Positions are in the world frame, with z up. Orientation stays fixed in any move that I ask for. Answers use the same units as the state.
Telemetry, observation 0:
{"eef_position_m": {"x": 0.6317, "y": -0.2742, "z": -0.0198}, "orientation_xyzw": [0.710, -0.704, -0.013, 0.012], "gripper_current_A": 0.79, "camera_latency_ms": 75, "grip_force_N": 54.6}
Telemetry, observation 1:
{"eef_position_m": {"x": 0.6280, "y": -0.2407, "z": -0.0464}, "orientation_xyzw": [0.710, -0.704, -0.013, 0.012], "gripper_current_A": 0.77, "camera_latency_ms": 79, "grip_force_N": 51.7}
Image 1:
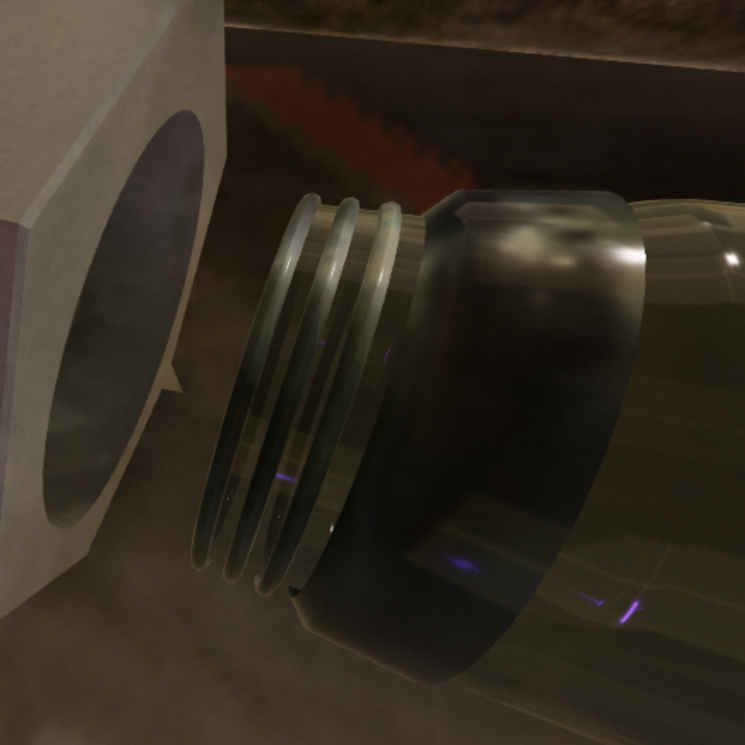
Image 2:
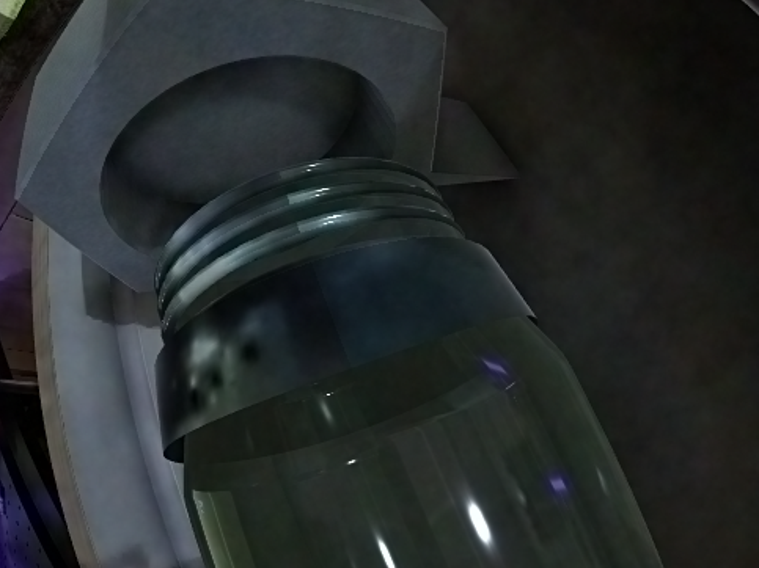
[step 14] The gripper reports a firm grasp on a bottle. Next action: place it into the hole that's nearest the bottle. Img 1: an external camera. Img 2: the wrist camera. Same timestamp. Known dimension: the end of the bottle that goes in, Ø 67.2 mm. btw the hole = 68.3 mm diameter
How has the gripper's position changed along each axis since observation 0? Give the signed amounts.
{"x": -0.0037, "y": 0.0335, "z": -0.0266}
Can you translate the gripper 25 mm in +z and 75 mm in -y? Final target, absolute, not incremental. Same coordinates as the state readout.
{"x": 0.6280, "y": -0.3157, "z": -0.0214}
